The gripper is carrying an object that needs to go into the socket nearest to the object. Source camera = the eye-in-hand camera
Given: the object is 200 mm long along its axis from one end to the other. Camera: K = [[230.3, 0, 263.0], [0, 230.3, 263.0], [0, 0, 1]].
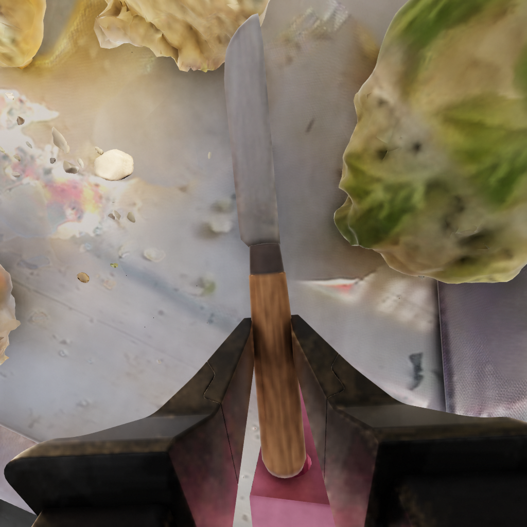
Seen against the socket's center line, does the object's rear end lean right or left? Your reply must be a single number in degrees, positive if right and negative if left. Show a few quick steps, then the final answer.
Leading end at [284, 465]
50 mm back along its center line: [275, 369]
If it were straight, that would be at [276, 368]
The difference has a component of 0.8 px left
At about 2.13 px/mm, that's 0.8 / 2.13 = 0.4 mm
Its rear end leans asin(0.4 / 50) = 0° that way
=> 0
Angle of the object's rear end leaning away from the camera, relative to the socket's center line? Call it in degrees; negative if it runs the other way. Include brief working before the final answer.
Leading end at [284, 465]
50 mm back along its center line: [275, 369]
If it were straight, that would be at [276, 368]
The difference has a component of 0.9 px towards the camera
At about 1.16 px/mm, that's 0.9 / 1.16 = 0.8 mm
Its rear end leans asin(0.8 / 50) = 1° that way, so its leading end points away from the camera
=> -1
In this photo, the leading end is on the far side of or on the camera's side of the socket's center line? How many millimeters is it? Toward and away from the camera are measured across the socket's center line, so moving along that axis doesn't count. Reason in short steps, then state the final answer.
Leading end at [284, 465], socket at [289, 461]
Gap along the axis ≈ 3.0 mm
Pushed straight in, it lands at [285, 471]
Its miss has a component of 9.6 px towards the camera
Scale that way ≈ 1.93 px/mm
Offset = 9.6 / 1.93 = 5.0 mm
=> Camera's side, 5.0 mm
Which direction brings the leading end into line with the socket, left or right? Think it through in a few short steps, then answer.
Leading end at [284, 465], socket at [289, 461]
Gap along the axis ≈ 3.0 mm
Pushed straight in, it lands at [285, 471]
Its miss has a component of 4.5 px left
Scale that way ≈ 2.0 px/mm
Offset = 4.5 / 2.0 = 2.2 mm
=> Right
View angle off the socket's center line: 44°
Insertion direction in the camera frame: [0.09, 0.99, 0.09]
